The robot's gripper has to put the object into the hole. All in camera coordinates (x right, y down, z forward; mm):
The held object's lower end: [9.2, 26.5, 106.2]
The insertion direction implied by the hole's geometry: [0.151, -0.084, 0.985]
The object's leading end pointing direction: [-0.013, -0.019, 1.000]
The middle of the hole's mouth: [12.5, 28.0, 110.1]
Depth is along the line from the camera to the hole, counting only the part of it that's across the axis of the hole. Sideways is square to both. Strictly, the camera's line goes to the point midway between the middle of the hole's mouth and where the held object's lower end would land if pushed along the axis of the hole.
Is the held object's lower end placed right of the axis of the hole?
No
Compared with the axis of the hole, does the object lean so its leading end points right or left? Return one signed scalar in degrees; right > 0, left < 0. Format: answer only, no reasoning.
-9
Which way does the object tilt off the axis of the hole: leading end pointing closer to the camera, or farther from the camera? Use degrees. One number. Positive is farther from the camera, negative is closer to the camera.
5
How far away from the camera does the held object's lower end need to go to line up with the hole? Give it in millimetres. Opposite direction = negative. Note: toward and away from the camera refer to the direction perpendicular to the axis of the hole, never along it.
1.4
